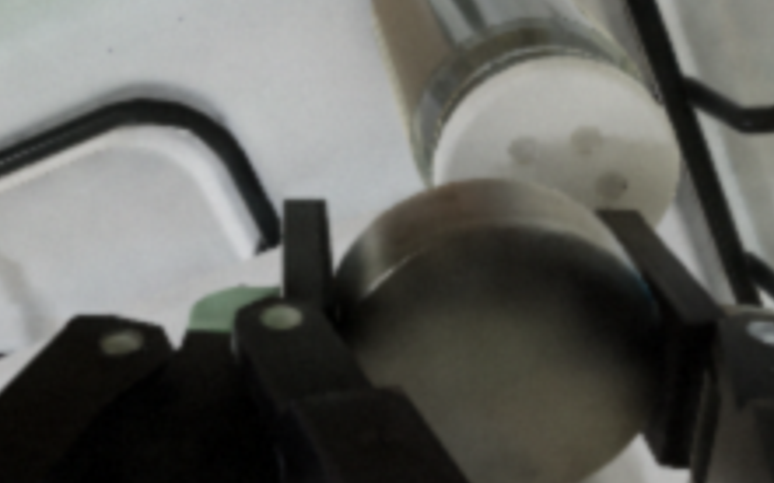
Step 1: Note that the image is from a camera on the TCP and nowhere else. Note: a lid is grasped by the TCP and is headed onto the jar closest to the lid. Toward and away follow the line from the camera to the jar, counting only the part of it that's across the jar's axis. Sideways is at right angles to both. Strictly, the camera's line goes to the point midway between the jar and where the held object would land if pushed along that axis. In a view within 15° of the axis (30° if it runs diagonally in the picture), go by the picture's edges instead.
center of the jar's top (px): x=559, y=181
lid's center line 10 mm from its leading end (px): x=493, y=356
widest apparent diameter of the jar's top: 246 px
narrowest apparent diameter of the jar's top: 209 px
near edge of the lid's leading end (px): x=418, y=189
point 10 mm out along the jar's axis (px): x=577, y=212
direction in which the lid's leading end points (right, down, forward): [0.01, -0.33, 0.95]
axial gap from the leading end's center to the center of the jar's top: 25 mm
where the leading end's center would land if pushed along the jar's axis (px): x=448, y=224
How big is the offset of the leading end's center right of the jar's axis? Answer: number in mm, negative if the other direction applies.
-19
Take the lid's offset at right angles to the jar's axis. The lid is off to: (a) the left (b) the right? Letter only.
a
